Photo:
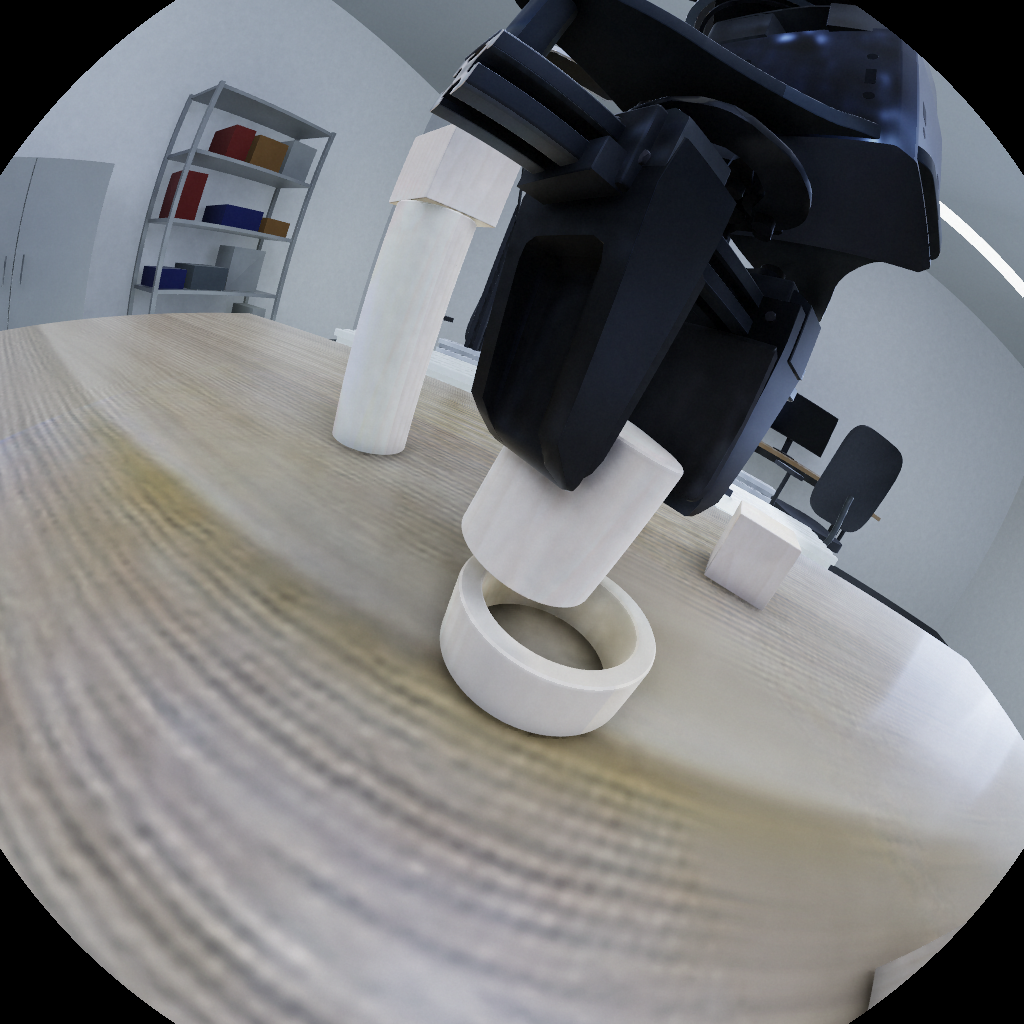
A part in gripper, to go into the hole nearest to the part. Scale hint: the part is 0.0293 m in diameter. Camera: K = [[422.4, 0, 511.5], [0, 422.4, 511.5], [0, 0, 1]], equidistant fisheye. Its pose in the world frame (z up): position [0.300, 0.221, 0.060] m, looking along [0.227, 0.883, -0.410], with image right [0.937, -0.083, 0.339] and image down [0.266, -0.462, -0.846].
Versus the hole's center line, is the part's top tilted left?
No
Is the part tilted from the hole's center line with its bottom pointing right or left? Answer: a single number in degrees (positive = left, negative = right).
+9
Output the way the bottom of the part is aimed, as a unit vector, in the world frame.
[-0.16, 0.04, -0.99]
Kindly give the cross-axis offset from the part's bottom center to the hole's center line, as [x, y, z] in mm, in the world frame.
[8.3, -7.8, 0.0]
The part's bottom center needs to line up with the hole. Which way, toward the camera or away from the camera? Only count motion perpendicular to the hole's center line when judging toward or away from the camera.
Toward
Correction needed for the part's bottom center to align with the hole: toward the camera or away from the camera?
Toward
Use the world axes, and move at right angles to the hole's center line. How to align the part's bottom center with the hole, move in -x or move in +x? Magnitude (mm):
+x, 8.3 mm
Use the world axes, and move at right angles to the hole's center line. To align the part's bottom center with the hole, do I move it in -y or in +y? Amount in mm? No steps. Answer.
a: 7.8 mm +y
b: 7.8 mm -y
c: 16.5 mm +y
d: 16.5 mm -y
b
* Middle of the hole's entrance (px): [563, 604]
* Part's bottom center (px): [528, 553]
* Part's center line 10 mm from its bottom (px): [554, 513]
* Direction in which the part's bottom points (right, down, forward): [-0.49, 0.77, 0.41]
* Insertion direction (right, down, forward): [-0.34, 0.85, 0.41]
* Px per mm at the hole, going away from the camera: 2.8
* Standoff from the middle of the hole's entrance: 4.8 mm
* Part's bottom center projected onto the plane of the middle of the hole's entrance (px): [519, 571]
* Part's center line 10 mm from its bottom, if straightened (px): [547, 510]
